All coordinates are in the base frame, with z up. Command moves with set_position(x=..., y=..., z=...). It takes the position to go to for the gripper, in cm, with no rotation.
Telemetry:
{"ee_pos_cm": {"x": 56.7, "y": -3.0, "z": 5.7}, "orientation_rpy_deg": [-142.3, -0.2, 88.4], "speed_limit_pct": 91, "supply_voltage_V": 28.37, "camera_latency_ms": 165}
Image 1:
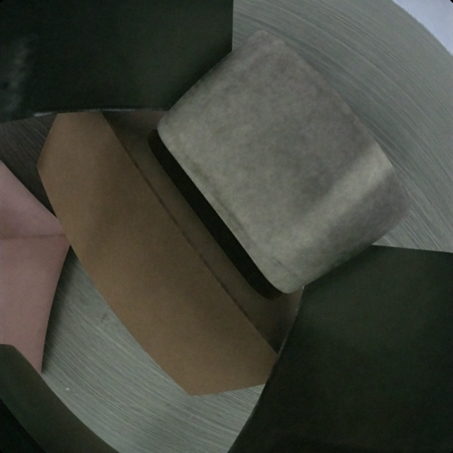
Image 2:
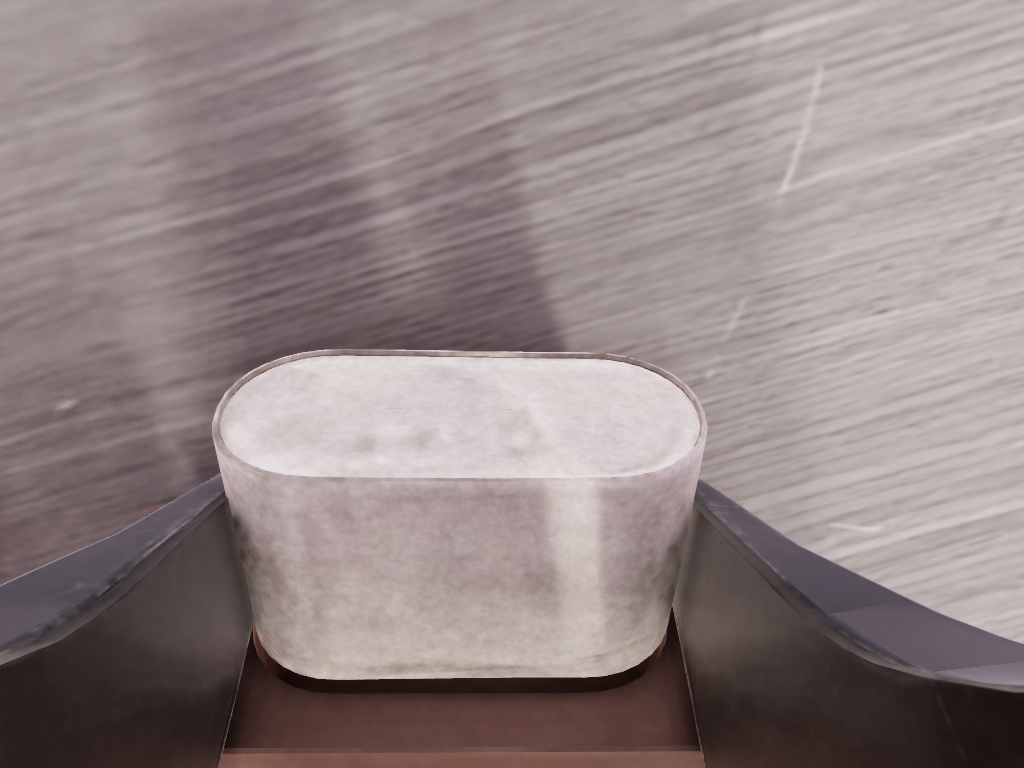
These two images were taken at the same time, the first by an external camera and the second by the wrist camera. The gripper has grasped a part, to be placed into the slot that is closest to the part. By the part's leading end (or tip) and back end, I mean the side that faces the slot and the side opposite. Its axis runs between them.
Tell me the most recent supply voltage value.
28.37 V
